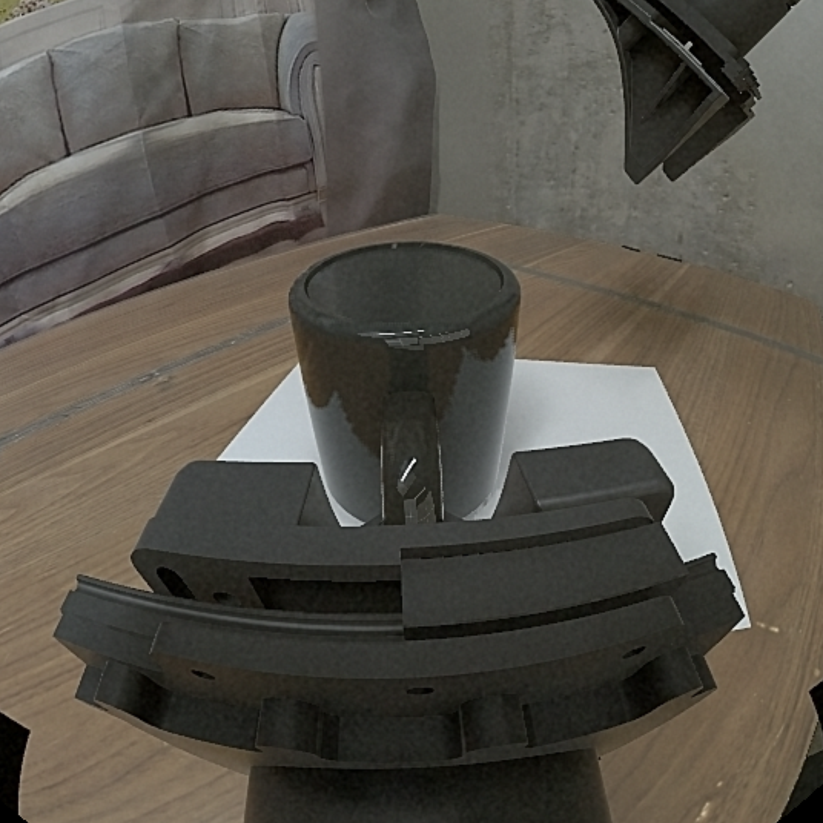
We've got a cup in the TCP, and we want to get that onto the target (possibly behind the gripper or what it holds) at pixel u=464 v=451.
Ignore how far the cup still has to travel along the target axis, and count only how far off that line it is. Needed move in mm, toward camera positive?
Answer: -14 mm
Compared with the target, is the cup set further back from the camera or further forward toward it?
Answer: Further forward
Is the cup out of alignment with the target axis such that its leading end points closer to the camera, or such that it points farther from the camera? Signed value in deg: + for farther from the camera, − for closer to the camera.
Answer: 4.1
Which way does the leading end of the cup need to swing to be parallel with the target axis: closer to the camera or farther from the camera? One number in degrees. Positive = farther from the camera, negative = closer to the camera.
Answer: -4.1
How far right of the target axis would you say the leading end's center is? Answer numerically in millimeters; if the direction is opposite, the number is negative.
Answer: -29
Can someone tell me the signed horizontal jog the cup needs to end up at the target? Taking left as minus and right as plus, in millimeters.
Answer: +29 mm
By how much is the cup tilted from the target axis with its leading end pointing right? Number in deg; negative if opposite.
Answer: -1.1
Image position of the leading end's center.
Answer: (410, 461)
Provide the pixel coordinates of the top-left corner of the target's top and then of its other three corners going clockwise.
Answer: (314, 345), (654, 367), (751, 627), (149, 543)
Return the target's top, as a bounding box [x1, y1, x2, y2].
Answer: [149, 345, 751, 627]
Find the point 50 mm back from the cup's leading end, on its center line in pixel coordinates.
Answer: (408, 386)
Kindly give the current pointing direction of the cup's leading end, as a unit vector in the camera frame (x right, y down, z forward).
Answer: [0.04, 0.86, 0.50]
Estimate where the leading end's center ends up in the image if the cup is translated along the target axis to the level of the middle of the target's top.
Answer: (411, 469)
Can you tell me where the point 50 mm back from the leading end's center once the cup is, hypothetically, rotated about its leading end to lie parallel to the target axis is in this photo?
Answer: (406, 382)
